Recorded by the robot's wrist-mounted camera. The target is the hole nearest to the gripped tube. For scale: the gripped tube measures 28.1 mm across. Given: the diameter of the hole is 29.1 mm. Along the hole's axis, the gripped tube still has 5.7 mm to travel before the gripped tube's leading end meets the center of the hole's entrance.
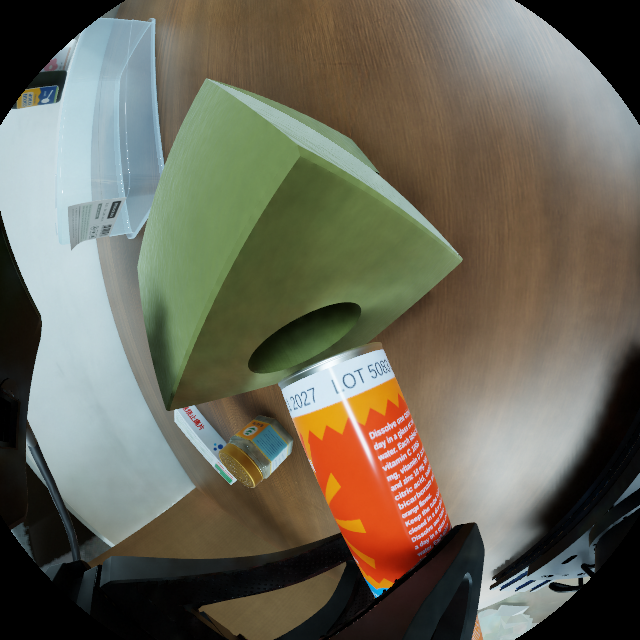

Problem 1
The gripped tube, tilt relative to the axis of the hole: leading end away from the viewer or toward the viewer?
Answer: Toward

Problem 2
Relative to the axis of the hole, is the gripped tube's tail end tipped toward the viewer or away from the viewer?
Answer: Away

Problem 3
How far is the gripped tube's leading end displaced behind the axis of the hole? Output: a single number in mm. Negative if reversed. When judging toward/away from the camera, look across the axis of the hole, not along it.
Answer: +8.1

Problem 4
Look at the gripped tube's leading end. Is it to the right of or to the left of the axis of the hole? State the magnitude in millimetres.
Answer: Right, 2.2 mm

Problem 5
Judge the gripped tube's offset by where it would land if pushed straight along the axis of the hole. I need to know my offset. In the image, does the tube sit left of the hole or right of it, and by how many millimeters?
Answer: Right of it, 2.2 mm

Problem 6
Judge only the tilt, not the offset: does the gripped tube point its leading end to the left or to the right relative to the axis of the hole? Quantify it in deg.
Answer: Right, 8°

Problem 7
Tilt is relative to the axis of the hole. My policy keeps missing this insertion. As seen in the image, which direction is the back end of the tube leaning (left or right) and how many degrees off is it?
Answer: Left, 8 degrees
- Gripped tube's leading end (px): [330, 364]
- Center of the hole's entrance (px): [307, 342]
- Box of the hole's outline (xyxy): [248, 302, 360, 373]
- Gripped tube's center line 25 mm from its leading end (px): [366, 454]
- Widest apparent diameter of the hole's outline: 127 px
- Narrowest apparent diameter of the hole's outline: 41 px
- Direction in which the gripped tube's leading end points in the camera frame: [-0.36, -0.89, 0.29]
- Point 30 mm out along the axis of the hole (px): [373, 457]
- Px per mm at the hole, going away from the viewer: 1.4
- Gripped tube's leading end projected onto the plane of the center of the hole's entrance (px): [319, 346]
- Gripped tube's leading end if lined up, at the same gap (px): [318, 363]
